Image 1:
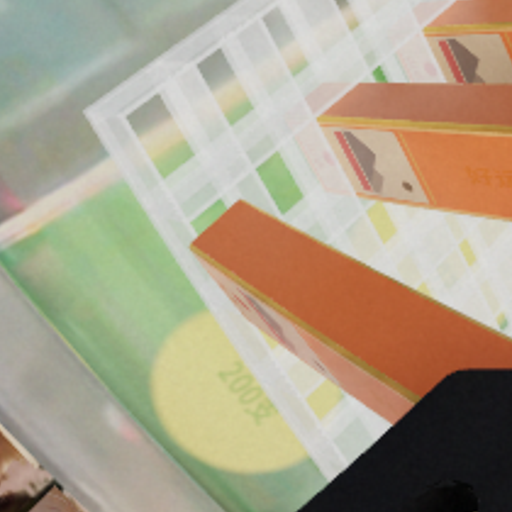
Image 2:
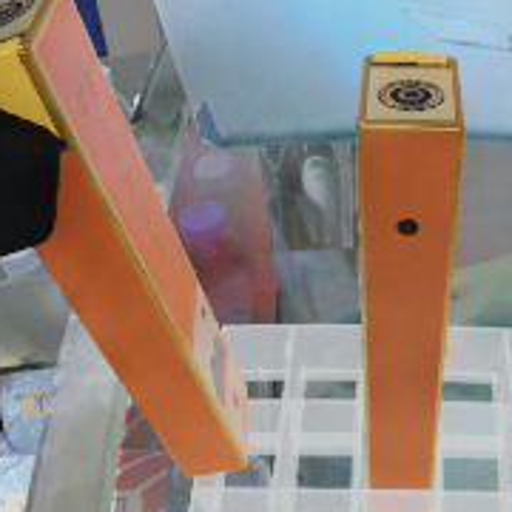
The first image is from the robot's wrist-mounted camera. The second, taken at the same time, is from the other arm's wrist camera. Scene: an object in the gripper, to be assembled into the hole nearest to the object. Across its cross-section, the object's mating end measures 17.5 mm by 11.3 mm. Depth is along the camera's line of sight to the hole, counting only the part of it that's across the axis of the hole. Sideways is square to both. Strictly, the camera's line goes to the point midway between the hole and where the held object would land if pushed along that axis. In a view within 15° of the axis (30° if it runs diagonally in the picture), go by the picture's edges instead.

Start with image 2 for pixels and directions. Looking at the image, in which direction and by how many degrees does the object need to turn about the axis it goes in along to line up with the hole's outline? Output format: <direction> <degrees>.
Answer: clockwise 7

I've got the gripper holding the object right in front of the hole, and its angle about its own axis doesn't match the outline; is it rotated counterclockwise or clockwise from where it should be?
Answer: It's rotated 7° counterclockwise from where it should be.

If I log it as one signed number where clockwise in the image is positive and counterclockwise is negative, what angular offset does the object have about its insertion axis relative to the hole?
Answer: -7°

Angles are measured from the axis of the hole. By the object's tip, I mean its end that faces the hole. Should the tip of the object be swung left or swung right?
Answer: It should be swung left.

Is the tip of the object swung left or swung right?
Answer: It's swung right.

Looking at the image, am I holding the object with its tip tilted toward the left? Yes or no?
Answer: No

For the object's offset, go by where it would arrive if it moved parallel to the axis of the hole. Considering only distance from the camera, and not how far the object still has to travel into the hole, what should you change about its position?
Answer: Move it closer to the camera

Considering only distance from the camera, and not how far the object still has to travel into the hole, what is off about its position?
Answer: It is too far from the camera

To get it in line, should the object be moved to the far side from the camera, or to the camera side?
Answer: To the camera side, 1.4 mm.

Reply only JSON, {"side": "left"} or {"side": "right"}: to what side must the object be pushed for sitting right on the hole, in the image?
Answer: {"side": "right"}

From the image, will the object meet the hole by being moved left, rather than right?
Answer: No

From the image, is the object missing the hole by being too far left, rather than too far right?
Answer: Yes

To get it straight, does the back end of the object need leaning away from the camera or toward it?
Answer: Away from the camera

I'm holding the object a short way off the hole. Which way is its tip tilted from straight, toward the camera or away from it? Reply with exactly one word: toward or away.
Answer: away
